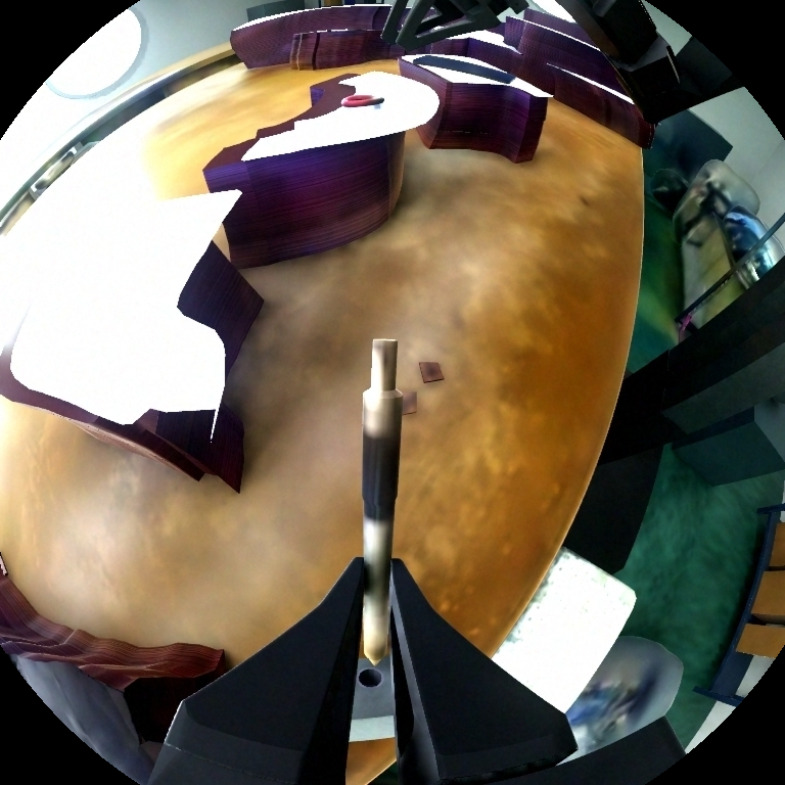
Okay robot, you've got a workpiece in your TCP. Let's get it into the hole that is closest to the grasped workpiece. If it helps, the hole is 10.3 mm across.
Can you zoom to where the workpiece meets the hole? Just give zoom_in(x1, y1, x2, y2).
zoom_in(320, 620, 430, 730)
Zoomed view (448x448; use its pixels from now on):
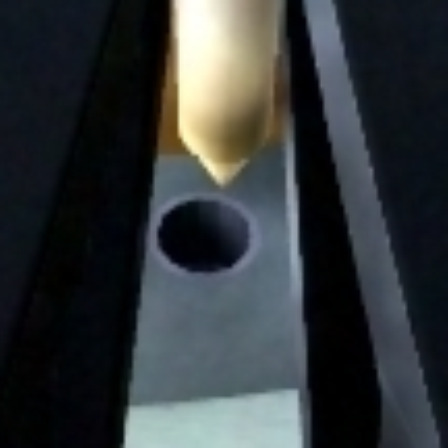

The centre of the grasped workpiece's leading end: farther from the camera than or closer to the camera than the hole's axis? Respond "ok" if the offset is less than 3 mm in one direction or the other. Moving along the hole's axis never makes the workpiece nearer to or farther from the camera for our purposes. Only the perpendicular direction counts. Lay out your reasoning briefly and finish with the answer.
Leading end at (223, 182), hole at (204, 235)
Gap along the axis ≈ 2.5 mm
Pushed straight in, it lands at (223, 191)
Its miss has a component of 43.6 px farther from the camera
Scale that way ≈ 7.16 px/mm
Offset = 43.6 / 7.16 = 6.1 mm
Answer: farther

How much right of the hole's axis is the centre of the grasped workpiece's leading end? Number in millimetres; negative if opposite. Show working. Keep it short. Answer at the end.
Leading end at (223, 182), hole at (204, 235)
Gap along the axis ≈ 2.5 mm
Pushed straight in, it lands at (223, 191)
Its miss has a component of 20.3 px right
Scale that way ≈ 9.07 px/mm
Offset = 20.3 / 9.07 = 2.2 mm
Answer: 2.2
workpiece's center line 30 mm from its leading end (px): (226, 44)
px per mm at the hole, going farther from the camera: 7.3
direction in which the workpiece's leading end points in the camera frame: [-0.04, 0.97, 0.22]
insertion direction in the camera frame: [-0.03, 0.97, 0.22]
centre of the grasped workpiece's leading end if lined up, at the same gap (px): (203, 226)
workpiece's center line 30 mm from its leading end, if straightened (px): (222, 44)
